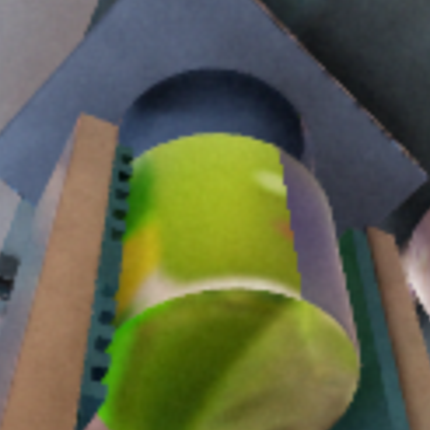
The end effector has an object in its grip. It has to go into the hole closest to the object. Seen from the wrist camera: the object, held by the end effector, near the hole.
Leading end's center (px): [212, 234]
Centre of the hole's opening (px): [211, 172]
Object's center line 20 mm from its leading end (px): [219, 316]
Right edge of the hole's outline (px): [315, 168]
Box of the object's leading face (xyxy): [92, 131, 329, 319]
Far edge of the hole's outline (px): [215, 266]
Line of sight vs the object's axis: 38.3°
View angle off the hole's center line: 17.6°
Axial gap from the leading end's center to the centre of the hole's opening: 32 mm
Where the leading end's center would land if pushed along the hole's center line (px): [210, 176]
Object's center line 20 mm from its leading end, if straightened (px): [213, 285]
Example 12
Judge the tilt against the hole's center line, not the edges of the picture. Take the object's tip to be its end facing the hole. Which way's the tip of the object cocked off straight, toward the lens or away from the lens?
Toward
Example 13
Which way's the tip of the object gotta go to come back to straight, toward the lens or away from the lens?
Away
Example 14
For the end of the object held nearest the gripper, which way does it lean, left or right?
right
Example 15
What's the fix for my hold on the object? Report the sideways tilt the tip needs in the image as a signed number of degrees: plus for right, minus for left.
2.0°
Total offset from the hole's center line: 1 mm
